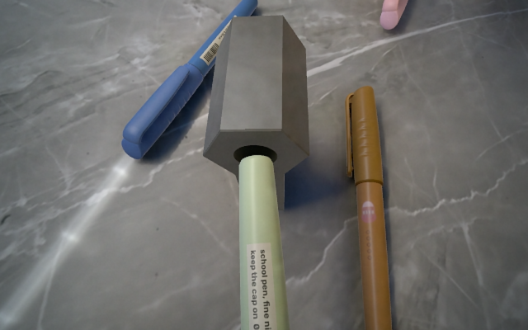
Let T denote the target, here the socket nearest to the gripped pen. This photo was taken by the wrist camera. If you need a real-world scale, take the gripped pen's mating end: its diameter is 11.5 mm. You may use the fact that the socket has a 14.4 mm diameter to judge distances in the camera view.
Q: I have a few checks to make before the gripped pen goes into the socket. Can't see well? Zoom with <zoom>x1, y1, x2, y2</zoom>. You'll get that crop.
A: <zoom>100, 20, 410, 330</zoom>
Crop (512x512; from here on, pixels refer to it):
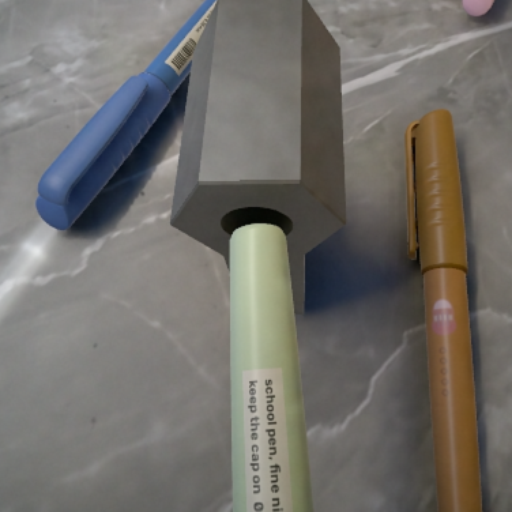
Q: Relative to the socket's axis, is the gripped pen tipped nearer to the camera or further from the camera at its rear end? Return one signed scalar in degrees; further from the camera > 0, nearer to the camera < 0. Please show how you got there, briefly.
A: Leading end at [257, 230]
30 mm back along its center line: [268, 411]
If it were straight, that would be at [248, 409]
The difference has a component of 2.7 px further from the camera
At about 0.99 px/mm, that's 2.7 / 0.99 = 2.7 mm
Its rear end leans asin(2.7 / 30) = 5° that way, so its leading end points nearer to the camera
Answer: 5
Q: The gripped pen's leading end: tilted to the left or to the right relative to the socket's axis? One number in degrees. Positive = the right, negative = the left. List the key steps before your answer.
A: Leading end at [257, 230]
30 mm back along its center line: [268, 411]
If it were straight, that would be at [248, 409]
The difference has a component of 20.0 px to the right
At about 6.63 px/mm, that's 20.0 / 6.63 = 3.0 mm
Its rear end leans asin(3.0 / 30) = 6° that way, so its leading end points to the left
Answer: -6
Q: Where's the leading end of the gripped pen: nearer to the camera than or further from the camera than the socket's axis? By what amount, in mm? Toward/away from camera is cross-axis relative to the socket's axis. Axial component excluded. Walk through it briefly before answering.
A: Leading end at [257, 230], socket at [256, 225]
Gap along the axis ≈ 6.2 mm
Pushed straight in, it lands at [258, 199]
Its miss has a component of 25.8 px nearer to the camera
Scale that way ≈ 2.61 px/mm
Offset = 25.8 / 2.61 = 9.9 mm
Answer: Nearer, 9.9 mm
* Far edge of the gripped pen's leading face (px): [256, 239]
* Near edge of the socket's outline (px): [257, 206]
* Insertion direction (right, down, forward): [0.03, -0.89, 0.45]
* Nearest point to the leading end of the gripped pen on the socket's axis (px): [255, 254]
